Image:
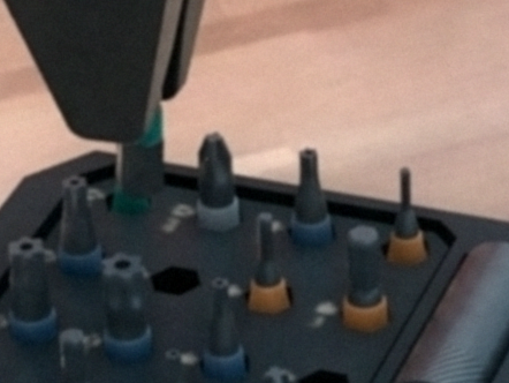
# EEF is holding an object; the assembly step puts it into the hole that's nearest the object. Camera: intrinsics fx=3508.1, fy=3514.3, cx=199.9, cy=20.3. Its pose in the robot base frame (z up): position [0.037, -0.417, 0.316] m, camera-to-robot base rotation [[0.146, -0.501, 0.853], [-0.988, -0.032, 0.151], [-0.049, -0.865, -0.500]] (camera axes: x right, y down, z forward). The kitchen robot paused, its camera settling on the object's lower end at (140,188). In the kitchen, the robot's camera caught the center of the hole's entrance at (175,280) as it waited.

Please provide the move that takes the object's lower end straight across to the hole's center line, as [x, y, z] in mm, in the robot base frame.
[-3.9, -5.2, 0.0]
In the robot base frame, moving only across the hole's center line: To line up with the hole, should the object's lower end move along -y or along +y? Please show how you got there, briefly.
Move right ≈ 4.3 mm, along [0.19, -0.98, 0.00]
Move farther from the camera ≈ -4.8 mm, along [0.98, 0.19, 0.00]
y: 4.3 × -0.98 + -4.8 × 0.19 = -5.1 mm
Answer: -y
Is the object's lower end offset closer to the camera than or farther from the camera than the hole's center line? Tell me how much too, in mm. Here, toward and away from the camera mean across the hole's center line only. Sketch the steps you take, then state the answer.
Bottom at (140,188), hole at (175,280)
Gap along the axis ≈ 13.4 mm
Pushed straight in, it lands at (145,264)
Its miss has a component of 18.2 px farther from the camera
Scale that way ≈ 3.77 px/mm
Offset = 18.2 / 3.77 = 4.8 mm
Answer: farther, 4.8 mm
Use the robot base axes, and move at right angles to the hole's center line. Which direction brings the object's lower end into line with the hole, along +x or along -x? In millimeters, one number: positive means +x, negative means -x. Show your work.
Move right ≈ 4.3 mm, along [0.19, -0.98, 0.00]
Move farther from the camera ≈ -4.8 mm, along [0.98, 0.19, 0.00]
x: 4.3 × 0.19 + -4.8 × 0.98 = -3.9 mm
Answer: -3.9
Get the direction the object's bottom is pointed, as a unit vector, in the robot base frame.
[0.00, 0.07, -1.00]
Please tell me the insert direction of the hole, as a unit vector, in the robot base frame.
[0.00, 0.00, -1.00]
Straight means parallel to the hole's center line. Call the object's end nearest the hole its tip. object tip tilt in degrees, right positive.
-4
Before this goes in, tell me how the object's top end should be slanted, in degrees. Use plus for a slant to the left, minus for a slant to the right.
+4°
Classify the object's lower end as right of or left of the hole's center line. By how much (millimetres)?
left, 4.3 mm
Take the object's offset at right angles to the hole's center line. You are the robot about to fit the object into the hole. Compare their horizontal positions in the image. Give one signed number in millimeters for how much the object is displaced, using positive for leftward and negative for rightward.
+4.3 mm
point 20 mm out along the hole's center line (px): (168,166)
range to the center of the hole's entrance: 52.2 cm
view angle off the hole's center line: 56 deg
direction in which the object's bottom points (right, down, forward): [-0.02, 0.86, 0.51]
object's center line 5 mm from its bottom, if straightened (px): (138,160)
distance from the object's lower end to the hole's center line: 6.5 mm
